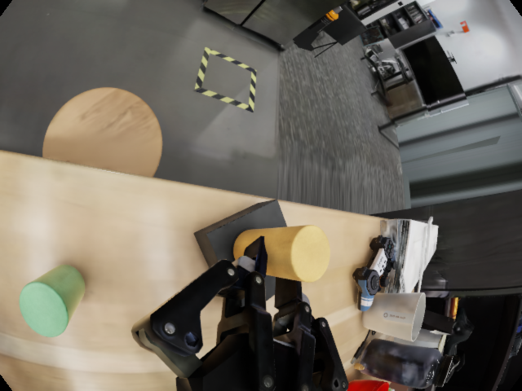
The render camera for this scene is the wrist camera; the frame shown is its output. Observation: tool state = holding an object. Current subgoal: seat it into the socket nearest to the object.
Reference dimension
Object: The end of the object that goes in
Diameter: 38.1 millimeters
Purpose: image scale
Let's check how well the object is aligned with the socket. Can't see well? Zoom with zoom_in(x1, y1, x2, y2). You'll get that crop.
zoom_in(210, 170, 360, 320)
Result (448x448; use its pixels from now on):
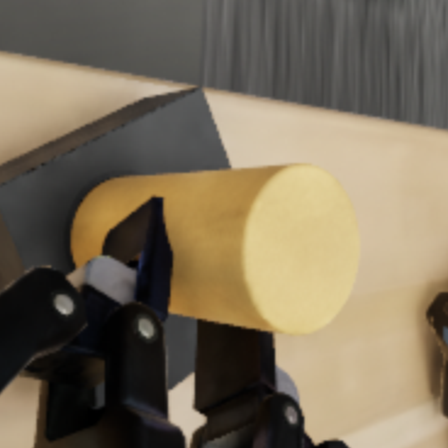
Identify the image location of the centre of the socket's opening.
(124, 236)
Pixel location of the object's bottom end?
(124, 238)
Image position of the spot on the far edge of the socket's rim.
(173, 242)
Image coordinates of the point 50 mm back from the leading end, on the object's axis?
(235, 247)
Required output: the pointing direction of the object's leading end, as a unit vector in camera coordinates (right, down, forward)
[-0.57, 0.16, 0.80]
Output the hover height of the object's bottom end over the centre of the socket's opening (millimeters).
6.6 mm
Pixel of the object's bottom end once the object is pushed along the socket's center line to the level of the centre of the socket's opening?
(113, 237)
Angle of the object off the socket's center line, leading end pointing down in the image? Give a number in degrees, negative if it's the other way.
1
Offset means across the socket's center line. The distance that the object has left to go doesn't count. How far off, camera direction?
4.3 mm too close to the camera.
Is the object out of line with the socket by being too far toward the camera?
Yes
